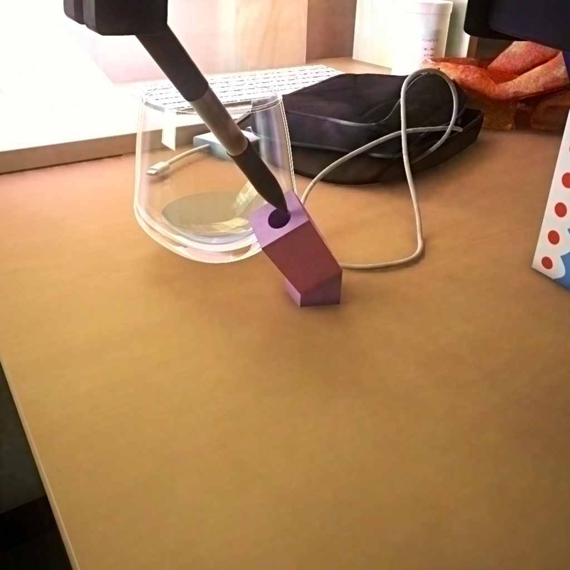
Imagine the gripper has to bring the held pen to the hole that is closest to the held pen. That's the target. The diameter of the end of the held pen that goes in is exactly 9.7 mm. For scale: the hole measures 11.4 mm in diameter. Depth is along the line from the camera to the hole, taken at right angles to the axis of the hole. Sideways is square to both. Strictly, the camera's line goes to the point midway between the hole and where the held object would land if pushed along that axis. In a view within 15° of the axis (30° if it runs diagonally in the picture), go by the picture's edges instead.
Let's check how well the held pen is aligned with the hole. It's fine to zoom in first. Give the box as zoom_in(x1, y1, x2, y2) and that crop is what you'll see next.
zoom_in(250, 160, 350, 260)
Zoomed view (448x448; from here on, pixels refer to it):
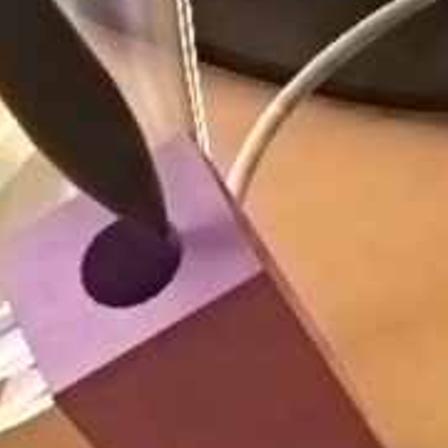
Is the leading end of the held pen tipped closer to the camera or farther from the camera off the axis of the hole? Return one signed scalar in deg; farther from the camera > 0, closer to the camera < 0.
2
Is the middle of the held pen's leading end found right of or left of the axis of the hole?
Right
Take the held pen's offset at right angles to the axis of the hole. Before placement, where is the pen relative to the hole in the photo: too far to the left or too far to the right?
It's too far to the right.
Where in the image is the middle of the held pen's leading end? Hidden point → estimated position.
(163, 233)
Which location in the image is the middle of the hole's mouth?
(131, 260)
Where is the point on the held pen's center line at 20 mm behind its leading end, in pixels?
(86, 128)
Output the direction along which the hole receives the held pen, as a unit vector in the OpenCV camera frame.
[0.38, 0.43, 0.82]
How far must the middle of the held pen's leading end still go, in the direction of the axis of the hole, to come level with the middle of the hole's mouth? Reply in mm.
1.7 mm
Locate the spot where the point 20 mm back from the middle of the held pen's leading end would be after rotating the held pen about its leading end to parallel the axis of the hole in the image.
(84, 121)
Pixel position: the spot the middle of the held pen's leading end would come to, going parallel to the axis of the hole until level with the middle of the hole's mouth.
(169, 241)
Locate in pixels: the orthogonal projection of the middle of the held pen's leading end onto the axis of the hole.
(125, 251)
